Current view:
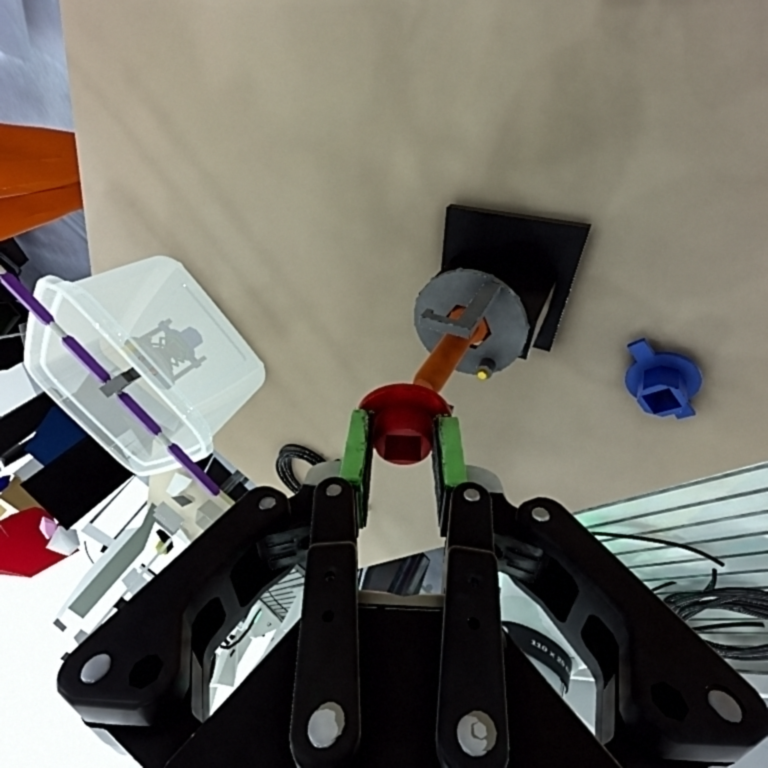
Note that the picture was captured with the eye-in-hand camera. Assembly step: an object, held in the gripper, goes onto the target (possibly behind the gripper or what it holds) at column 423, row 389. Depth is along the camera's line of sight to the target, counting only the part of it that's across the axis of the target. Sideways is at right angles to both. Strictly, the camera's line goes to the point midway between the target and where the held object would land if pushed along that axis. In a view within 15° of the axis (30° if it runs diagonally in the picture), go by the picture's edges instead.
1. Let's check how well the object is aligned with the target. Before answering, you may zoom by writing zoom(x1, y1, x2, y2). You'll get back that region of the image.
zoom(330, 350, 460, 480)
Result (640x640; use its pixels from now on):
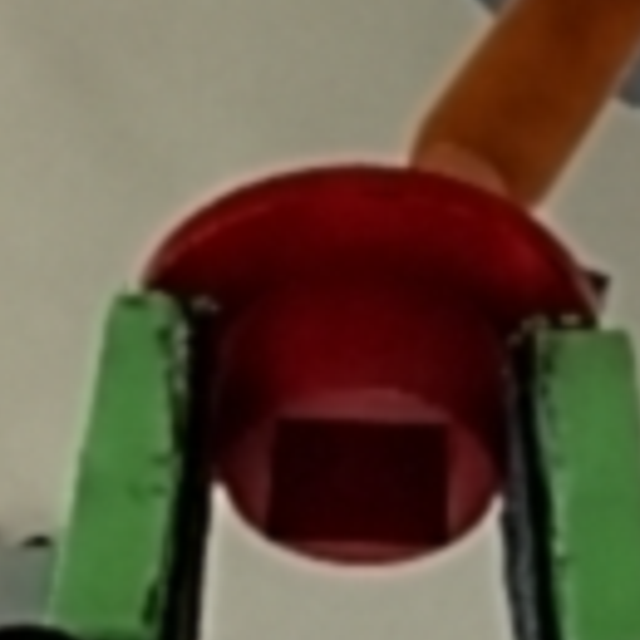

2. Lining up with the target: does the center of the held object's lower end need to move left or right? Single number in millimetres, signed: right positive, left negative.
-0.2

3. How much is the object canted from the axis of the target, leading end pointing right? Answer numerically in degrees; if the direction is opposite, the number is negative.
-22.9

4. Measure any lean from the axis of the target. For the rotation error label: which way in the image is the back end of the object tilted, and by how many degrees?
Right, 22.9°

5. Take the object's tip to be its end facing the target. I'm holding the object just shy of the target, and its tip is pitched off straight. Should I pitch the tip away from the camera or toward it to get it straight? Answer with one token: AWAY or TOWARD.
TOWARD

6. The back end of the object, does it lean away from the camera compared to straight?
No

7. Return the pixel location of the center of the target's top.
[458, 195]

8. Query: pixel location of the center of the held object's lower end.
[363, 338]

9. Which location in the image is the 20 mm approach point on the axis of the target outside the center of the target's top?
[363, 334]

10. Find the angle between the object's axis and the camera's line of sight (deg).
45.8°

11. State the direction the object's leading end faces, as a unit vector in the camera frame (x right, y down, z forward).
[0.06, -0.65, 0.76]

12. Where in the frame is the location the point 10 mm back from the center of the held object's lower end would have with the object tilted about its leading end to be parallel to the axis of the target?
[309, 416]

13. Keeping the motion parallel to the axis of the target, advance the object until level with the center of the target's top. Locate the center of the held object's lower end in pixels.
[461, 194]
